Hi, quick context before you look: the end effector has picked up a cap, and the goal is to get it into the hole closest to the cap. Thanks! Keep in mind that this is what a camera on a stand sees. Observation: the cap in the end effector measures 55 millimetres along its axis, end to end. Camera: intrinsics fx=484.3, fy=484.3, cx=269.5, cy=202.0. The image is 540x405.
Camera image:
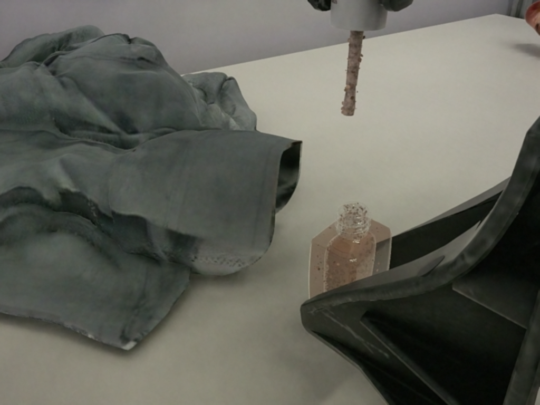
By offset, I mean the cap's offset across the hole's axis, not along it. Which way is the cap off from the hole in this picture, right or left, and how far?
Left, 3.7 mm
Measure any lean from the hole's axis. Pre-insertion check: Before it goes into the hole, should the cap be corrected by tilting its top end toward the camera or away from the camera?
Its top end should be tilted 3° toward the camera.
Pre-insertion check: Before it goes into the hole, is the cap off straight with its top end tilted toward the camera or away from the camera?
Its top end is tilted 3° away from the camera.
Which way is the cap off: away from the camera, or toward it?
toward
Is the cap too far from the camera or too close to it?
Too close to the camera, by 4.0 mm.
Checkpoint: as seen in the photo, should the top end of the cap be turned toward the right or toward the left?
left
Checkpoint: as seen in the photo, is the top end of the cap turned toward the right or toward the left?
right
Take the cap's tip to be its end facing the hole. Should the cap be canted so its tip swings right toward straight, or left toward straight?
Right
